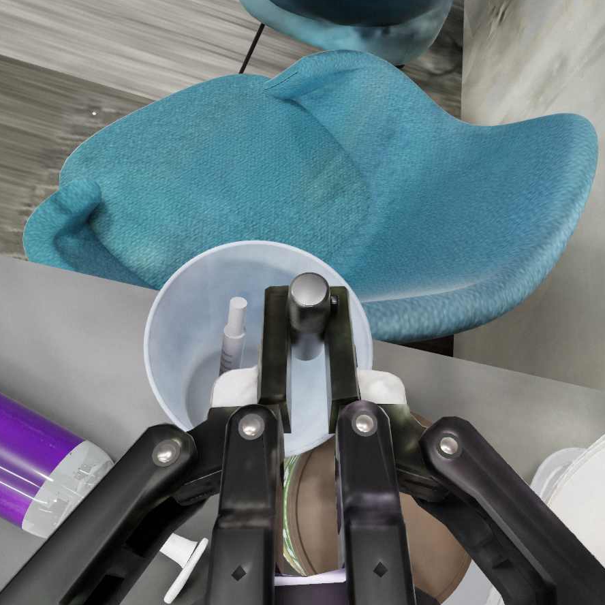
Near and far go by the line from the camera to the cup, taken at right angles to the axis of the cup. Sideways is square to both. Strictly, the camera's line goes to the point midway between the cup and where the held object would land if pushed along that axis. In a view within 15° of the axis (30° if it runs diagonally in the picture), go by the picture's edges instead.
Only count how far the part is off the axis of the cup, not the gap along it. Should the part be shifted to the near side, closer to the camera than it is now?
No
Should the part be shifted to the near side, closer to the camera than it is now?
No
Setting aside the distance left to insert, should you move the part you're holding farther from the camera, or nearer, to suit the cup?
Farther
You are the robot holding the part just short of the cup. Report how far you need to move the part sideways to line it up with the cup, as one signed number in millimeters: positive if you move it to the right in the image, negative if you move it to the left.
-13 mm
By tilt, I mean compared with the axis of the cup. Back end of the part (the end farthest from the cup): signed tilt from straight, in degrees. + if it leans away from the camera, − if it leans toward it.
-7°
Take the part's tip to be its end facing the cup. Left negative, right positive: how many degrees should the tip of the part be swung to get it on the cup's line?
-9°
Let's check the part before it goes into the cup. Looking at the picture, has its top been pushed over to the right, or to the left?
Left
